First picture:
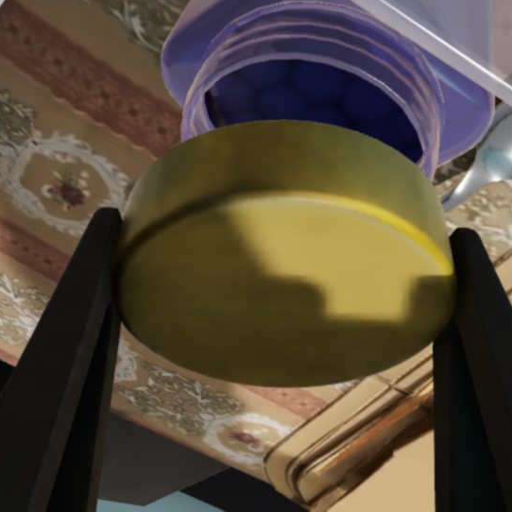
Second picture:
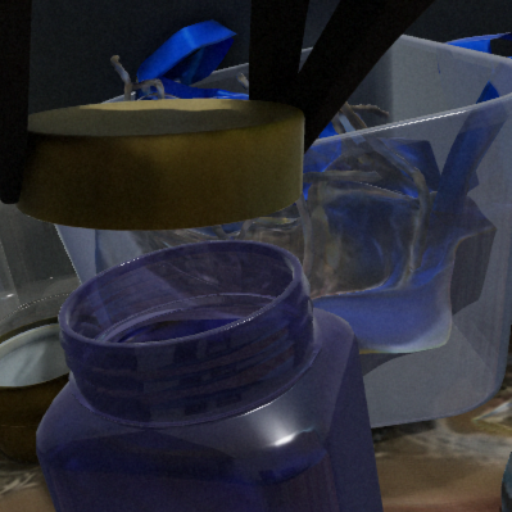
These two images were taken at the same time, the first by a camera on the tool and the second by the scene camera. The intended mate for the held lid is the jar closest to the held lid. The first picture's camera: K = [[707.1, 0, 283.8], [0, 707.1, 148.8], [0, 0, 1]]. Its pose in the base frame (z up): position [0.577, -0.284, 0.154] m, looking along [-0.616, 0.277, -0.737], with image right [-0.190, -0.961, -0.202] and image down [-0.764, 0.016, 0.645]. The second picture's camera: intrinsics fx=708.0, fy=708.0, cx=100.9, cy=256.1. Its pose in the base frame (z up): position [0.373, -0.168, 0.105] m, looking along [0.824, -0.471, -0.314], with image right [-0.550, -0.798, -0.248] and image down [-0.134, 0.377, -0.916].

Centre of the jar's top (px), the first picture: (303, 160)
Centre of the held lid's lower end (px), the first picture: (284, 235)
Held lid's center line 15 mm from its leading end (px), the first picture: (283, 307)
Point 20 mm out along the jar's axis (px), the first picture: (282, 232)
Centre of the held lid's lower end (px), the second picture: (155, 191)
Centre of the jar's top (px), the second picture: (176, 285)
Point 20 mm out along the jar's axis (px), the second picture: (155, 196)
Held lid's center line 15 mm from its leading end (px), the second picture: (153, 116)
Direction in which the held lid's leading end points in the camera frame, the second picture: [0.05, 0.95, 0.31]
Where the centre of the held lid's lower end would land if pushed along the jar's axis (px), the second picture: (177, 284)
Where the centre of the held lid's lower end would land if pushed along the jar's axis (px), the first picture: (305, 160)
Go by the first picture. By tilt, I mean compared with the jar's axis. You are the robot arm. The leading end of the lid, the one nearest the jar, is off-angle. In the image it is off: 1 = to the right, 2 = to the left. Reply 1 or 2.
2
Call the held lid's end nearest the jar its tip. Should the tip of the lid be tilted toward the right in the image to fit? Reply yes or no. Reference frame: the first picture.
yes
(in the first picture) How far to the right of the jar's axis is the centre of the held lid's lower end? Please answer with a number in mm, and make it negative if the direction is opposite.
0.4
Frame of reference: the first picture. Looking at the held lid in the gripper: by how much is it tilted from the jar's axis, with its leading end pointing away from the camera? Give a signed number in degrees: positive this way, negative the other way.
-2
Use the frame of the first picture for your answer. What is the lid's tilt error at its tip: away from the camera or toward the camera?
The tip is off by 2° toward the camera.
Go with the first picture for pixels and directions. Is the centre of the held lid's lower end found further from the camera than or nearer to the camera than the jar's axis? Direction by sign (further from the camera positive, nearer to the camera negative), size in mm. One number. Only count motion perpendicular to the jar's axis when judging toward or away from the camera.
-0.3
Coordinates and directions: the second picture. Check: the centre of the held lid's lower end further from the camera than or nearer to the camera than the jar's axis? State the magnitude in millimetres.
Further, 0.4 mm
